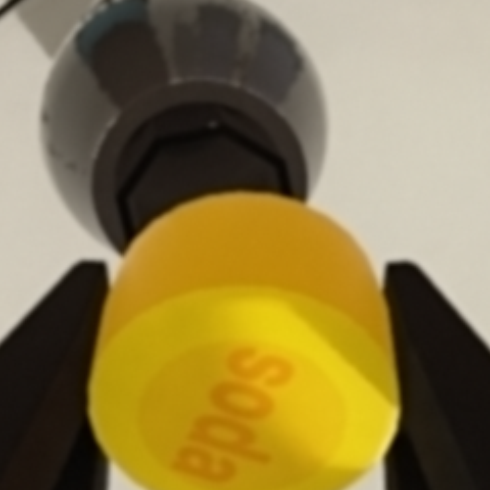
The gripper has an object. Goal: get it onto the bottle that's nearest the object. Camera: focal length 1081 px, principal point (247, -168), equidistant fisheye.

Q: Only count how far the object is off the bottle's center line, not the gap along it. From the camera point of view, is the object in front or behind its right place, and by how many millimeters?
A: Behind, 4.9 mm
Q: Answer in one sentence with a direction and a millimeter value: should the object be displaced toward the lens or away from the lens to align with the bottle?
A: It should be displaced 4.9 mm toward the lens.
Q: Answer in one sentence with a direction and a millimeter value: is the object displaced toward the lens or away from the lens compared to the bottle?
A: It is displaced 4.9 mm away from the lens.
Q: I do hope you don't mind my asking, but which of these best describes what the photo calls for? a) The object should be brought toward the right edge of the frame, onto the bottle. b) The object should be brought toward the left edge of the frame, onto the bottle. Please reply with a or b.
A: b
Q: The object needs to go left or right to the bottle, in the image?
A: Left
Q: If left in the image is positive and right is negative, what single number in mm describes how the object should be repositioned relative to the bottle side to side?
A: +1.0 mm
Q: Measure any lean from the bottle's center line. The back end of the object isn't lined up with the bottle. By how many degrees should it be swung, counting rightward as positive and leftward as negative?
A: +10°
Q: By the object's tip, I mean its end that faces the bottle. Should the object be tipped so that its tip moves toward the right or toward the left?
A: Its tip should move toward the left.
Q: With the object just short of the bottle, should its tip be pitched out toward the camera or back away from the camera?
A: Back away from the camera
